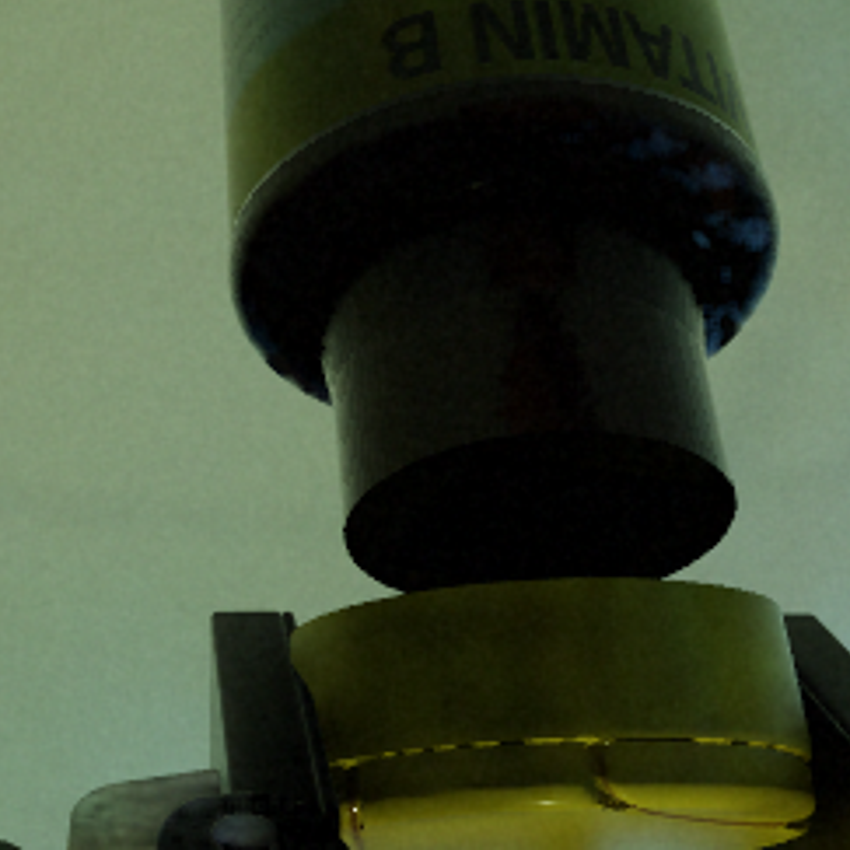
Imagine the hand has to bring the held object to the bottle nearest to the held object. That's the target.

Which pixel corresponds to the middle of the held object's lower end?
[529, 631]
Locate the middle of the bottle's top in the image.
[536, 526]
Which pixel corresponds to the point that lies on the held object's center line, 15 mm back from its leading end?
[551, 823]
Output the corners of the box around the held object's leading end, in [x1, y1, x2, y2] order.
[290, 577, 781, 673]
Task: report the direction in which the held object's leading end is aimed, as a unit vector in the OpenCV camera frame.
[-0.01, -0.91, 0.42]
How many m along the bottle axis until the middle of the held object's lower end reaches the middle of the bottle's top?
0.0080 m
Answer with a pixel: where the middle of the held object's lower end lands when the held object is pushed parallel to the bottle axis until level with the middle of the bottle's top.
[517, 542]
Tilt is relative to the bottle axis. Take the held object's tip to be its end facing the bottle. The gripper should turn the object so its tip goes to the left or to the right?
So the tip goes to the left.
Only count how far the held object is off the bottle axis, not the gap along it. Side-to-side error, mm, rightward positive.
-1.8 mm
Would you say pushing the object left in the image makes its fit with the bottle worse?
Yes
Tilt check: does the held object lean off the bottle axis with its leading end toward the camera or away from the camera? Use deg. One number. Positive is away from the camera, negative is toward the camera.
-13
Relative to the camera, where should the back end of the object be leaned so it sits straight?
Toward the camera
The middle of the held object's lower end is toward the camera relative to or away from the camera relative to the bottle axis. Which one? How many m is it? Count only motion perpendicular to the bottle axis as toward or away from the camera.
Away, 0.0025 m
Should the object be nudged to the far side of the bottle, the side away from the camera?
No
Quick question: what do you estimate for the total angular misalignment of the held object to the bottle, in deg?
13°
